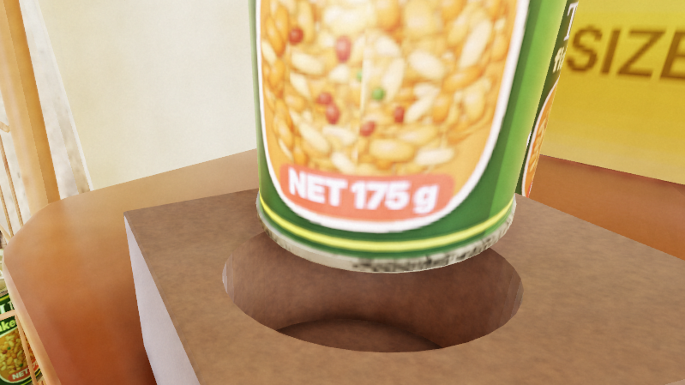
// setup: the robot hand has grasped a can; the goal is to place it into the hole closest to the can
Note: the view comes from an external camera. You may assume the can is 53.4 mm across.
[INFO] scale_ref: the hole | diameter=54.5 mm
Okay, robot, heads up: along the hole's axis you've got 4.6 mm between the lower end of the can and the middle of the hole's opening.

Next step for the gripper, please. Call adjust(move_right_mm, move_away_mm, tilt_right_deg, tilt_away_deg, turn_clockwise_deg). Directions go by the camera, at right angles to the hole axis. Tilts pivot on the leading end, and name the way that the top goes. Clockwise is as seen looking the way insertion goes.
adjust(-1.6, -23.6, 1, 9, 0)
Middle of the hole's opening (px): (362, 269)
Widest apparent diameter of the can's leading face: 256 px
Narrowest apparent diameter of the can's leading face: 122 px
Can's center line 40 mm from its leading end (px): (394, 4)
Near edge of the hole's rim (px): (352, 350)
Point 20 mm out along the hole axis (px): (371, 168)
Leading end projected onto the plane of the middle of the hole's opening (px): (374, 222)
